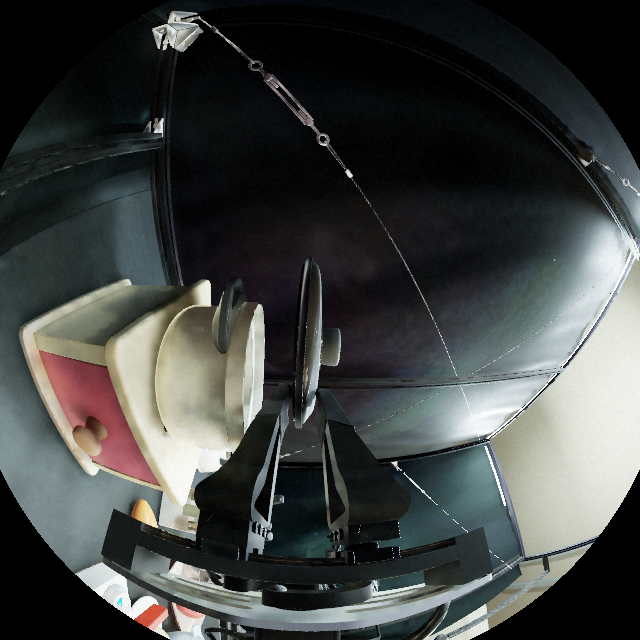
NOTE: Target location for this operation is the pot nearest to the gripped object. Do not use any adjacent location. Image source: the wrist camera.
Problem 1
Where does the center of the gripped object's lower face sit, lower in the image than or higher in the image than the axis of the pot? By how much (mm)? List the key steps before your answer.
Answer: Leading end at [299, 342], pot at [256, 381]
Gap along the axis ≈ 29.6 mm
Pushed straight on, it lands at [257, 339]
Its miss has a component of 42.1 px toward the top of the picture
Scale that way ≈ 1.38 px/mm
Offset = 42.1 / 1.38 = 30.5 mm
Answer: higher, 30.5 mm
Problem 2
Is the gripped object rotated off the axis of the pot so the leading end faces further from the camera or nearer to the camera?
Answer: further
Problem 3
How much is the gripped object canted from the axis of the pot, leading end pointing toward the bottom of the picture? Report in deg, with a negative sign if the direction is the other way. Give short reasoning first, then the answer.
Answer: Leading end at [299, 342]
20 mm back along its center line: [326, 343]
If it were straight, that would be at [326, 343]
The difference has a component of 0.4 px toward the bottom of the picture
At about 1.38 px/mm, that's 0.4 / 1.38 = 0.3 mm
Its tail end leans asin(0.3 / 20) = 1° that way, so its leading end points toward the top of the picture
Answer: -1
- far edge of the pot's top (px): [263, 377]
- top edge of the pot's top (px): [261, 304]
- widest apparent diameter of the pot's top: 158 px
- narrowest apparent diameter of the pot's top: 20 px
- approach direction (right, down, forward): [-0.99, -0.06, -0.13]
